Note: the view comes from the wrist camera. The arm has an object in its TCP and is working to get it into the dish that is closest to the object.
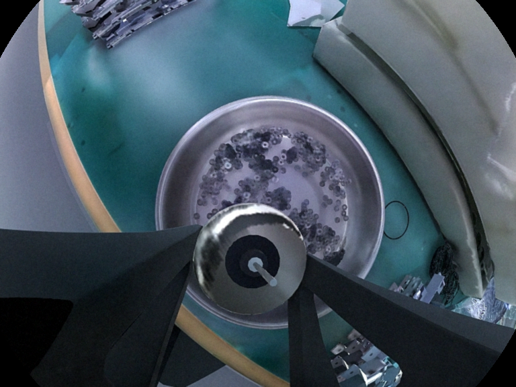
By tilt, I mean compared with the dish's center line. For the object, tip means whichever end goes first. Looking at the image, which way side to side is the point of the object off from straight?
Left

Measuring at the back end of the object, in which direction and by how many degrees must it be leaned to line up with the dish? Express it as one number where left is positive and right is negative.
+4°

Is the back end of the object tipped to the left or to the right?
right

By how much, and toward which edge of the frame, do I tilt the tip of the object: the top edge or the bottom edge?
5° toward the top edge

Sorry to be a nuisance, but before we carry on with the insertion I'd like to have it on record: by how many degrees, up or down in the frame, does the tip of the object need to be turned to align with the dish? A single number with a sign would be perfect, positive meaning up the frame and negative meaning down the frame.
+5°

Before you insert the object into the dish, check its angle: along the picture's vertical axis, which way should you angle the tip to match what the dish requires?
Up

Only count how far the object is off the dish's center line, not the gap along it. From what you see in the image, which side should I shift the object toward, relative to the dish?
The right

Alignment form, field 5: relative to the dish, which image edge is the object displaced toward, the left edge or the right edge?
Left edge

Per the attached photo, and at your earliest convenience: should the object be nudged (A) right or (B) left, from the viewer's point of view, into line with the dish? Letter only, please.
A

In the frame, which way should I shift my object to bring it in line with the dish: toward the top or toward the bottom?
top

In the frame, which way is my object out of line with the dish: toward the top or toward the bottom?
bottom

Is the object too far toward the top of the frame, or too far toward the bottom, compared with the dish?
Too far toward the bottom
